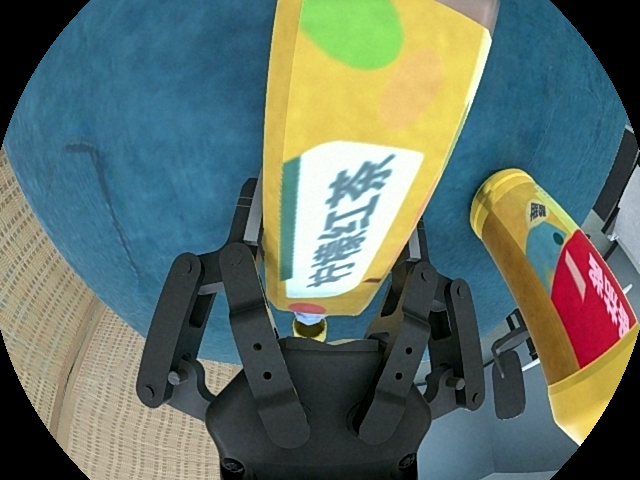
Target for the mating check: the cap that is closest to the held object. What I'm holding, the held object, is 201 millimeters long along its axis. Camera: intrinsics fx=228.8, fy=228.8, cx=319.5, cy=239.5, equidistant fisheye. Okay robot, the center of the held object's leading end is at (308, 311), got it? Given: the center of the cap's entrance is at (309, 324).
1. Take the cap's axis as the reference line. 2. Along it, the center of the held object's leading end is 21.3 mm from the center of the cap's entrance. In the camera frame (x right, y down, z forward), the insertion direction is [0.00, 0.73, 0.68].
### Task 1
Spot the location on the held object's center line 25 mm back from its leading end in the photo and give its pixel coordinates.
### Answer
(312, 295)

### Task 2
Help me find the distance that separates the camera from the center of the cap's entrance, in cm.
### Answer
19.9 cm

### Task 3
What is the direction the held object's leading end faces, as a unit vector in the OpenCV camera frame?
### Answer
[-0.15, 0.70, 0.70]

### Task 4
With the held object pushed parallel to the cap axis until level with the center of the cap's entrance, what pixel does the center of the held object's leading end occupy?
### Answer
(309, 323)

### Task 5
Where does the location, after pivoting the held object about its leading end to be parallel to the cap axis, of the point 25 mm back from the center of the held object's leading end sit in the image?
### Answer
(307, 293)

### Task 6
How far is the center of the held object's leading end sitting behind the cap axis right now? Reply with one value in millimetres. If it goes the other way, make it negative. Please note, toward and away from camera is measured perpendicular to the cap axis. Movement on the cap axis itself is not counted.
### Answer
1

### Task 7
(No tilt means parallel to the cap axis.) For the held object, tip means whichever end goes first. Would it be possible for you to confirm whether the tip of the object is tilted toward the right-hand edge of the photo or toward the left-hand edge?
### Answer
It is tilted toward the left-hand edge.

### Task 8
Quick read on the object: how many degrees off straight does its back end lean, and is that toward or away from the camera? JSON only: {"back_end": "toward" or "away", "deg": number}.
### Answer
{"back_end": "toward", "deg": 3.1}
